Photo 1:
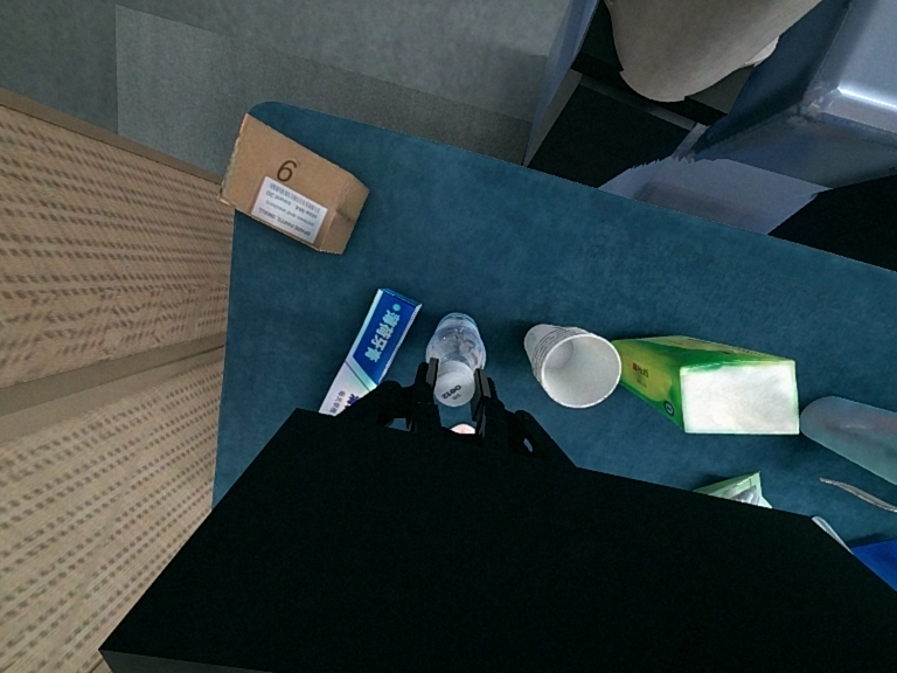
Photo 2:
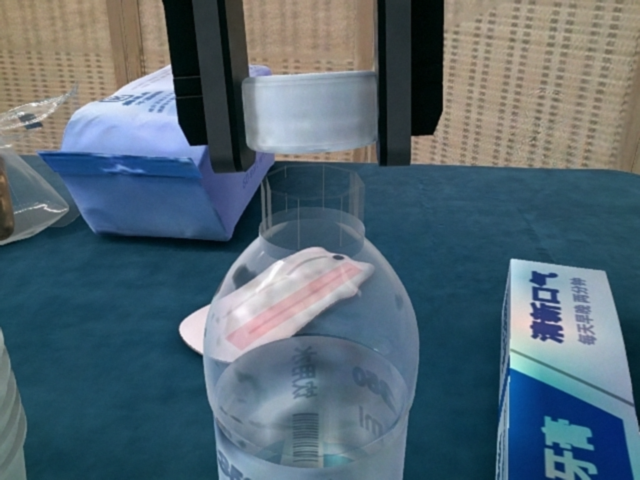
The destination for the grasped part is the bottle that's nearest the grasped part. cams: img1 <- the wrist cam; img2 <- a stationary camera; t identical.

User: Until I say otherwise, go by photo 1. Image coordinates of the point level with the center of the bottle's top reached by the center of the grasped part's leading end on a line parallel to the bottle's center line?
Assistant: (454, 373)
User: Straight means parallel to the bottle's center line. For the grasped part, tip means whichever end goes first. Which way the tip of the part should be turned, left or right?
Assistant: It should be turned to the right.
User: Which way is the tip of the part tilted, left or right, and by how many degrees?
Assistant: Left, 2 degrees
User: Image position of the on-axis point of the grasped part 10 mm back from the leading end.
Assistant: (453, 385)
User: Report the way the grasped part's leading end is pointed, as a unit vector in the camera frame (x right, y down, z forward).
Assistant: [0.02, -0.41, 0.91]
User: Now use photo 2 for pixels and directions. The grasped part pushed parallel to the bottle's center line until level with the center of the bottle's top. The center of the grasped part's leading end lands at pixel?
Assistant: (313, 180)
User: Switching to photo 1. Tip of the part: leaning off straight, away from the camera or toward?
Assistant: Toward
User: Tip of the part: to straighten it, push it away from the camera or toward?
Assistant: Away
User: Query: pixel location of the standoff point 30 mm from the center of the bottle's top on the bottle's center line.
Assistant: (453, 389)
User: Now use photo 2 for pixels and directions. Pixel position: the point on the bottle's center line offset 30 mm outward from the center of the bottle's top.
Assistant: (312, 49)
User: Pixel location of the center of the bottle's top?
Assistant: (311, 180)
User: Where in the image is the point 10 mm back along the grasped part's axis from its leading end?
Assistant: (310, 101)
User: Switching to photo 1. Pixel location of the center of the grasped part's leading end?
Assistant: (453, 377)
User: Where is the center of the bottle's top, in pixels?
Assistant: (454, 373)
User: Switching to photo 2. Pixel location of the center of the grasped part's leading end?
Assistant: (313, 145)
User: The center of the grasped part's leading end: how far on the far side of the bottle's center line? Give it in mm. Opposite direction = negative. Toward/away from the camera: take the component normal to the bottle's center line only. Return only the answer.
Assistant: 0
